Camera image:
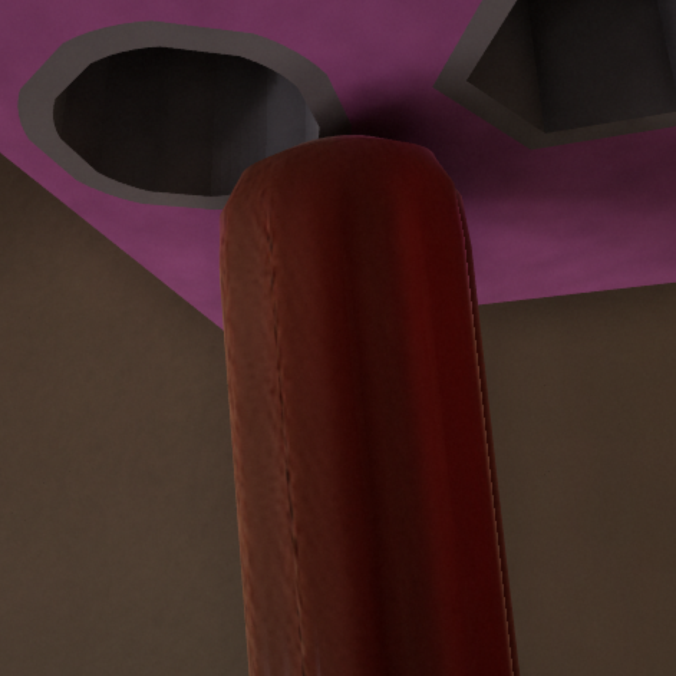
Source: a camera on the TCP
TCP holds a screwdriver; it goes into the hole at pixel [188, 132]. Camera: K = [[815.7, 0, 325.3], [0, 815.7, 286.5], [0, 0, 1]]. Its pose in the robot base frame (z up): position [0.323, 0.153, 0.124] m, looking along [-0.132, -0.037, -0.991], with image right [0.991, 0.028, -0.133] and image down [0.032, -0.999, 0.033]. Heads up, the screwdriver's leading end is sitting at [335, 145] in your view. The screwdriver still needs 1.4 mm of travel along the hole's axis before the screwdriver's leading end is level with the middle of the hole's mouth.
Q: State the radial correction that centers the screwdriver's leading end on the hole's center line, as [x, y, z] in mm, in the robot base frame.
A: [-10.7, -0.5, 1.2]
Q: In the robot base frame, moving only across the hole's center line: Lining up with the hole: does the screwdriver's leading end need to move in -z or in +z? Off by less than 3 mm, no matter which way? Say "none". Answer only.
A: none
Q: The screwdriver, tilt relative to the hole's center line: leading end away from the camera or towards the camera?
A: Towards
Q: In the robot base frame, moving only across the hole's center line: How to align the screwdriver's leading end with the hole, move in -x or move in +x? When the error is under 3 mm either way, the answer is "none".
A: -x
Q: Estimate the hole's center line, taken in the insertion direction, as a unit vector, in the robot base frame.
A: [-0.09, 0.91, -0.41]
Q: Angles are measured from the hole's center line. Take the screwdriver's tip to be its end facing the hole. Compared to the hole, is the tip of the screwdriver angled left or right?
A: Left.
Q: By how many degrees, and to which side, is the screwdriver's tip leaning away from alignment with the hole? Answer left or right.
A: 6 degrees, left
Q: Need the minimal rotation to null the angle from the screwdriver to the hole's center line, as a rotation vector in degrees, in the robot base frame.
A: [-16, -3, -2]
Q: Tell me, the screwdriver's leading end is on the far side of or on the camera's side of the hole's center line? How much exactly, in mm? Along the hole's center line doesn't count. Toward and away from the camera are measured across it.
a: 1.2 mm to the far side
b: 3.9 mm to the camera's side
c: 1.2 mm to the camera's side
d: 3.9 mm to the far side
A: c
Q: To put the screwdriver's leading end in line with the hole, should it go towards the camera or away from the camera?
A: Away
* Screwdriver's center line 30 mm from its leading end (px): [376, 569]
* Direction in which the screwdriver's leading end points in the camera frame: [-0.09, -0.99, 0.12]
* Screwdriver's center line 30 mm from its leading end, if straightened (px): [342, 582]
